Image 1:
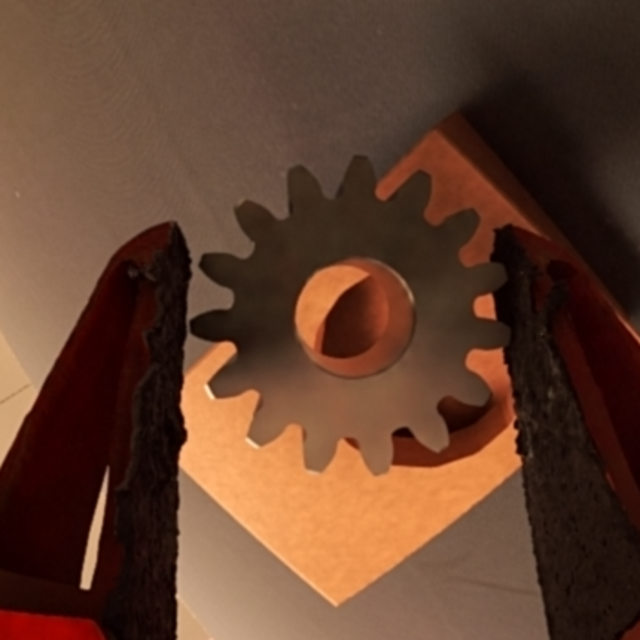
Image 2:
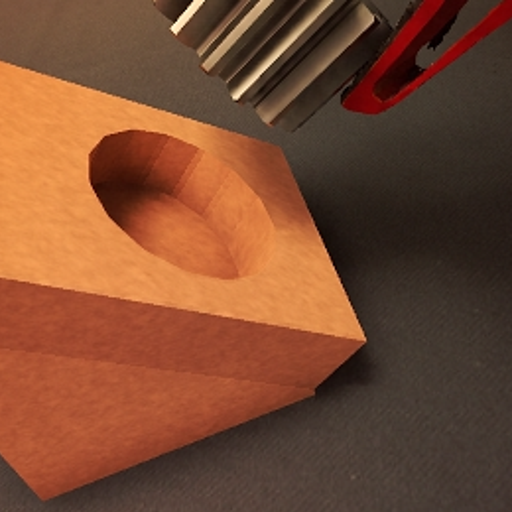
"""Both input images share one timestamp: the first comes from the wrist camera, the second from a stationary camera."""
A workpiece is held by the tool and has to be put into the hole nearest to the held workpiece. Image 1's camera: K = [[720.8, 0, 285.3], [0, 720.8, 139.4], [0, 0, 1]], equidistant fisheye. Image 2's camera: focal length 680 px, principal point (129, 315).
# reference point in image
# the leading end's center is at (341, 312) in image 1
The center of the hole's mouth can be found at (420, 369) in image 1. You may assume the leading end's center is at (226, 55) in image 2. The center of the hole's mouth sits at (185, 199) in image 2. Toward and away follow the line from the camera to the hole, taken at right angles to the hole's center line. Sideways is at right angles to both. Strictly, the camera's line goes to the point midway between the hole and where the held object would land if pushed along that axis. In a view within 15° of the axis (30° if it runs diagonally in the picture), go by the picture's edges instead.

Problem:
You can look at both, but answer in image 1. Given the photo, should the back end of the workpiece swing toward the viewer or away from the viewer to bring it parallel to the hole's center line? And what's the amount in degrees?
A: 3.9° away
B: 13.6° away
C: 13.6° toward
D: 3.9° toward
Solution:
B
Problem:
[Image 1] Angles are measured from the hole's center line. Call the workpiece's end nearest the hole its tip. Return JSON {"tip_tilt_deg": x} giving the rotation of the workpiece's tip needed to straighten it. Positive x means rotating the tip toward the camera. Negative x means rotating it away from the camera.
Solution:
{"tip_tilt_deg": 13.6}
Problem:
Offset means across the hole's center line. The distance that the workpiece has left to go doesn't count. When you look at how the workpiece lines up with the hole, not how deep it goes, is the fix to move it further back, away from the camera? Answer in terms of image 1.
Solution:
Yes
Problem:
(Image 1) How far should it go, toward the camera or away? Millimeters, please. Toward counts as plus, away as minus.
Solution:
-14.2 mm
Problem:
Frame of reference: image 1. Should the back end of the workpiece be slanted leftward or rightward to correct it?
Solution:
It should be slanted leftward.
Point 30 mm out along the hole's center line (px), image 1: (418, 428)
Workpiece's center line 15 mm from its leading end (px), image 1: (348, 315)
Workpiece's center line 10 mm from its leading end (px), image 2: (261, 16)
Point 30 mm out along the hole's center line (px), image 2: (264, 75)
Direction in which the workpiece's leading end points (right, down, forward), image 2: [-0.63, 0.56, 0.54]
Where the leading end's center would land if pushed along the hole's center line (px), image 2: (178, 139)
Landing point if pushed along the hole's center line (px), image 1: (354, 285)
